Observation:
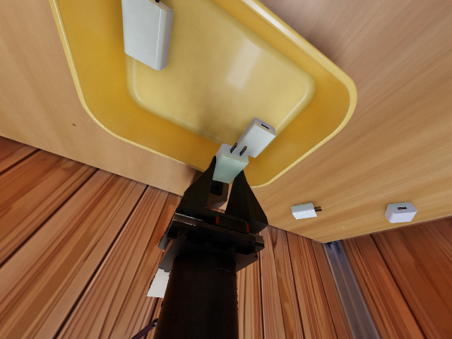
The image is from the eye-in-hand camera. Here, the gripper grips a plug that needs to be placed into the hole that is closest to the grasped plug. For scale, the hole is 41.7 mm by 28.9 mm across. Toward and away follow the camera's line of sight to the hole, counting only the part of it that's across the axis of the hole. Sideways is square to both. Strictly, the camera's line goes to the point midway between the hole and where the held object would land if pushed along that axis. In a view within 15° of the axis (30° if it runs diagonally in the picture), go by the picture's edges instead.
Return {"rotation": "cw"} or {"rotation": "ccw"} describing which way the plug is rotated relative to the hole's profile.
{"rotation": "ccw"}
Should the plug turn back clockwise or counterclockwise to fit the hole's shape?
clockwise
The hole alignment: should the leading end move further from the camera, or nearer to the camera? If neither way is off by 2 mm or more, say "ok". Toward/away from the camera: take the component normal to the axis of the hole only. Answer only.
further
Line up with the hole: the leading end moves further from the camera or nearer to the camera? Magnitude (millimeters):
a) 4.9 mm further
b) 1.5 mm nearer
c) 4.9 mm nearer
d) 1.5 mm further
a
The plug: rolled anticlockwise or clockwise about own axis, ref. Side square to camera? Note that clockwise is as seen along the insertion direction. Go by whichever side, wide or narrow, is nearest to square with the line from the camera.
anticlockwise
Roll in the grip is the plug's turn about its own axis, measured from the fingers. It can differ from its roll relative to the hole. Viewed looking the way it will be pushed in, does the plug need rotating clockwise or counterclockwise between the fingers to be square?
clockwise
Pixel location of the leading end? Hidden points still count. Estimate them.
(219, 174)
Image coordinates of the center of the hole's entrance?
(211, 185)
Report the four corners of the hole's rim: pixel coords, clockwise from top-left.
(201, 173), (224, 182), (221, 196), (197, 188)
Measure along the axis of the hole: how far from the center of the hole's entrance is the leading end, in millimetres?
Can't tell exactly at this size: about 34 to 59 mm. A closer look would settle it.
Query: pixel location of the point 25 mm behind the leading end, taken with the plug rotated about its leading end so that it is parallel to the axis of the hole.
(227, 164)
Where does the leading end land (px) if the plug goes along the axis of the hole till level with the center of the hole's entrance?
(210, 187)
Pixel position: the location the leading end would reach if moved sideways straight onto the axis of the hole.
(220, 172)
